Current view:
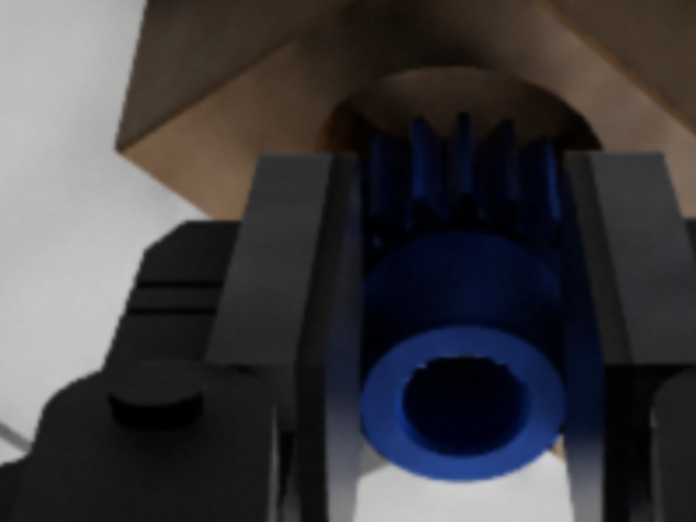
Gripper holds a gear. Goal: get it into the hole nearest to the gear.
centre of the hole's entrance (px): (459, 170)
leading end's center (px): (457, 230)
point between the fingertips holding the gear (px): (461, 323)
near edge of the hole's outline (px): (467, 67)
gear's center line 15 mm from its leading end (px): (461, 355)
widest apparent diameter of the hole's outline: 293 px
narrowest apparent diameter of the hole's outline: 195 px
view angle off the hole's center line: 48°
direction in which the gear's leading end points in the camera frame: [-0.01, -0.56, 0.83]
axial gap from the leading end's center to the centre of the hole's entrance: 6 mm
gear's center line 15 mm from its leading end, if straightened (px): (445, 387)
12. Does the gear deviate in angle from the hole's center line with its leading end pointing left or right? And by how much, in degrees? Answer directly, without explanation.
4° left
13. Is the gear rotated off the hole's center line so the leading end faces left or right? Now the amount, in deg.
4° left
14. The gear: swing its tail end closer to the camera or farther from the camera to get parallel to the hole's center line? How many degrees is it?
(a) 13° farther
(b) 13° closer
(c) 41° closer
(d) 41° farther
a
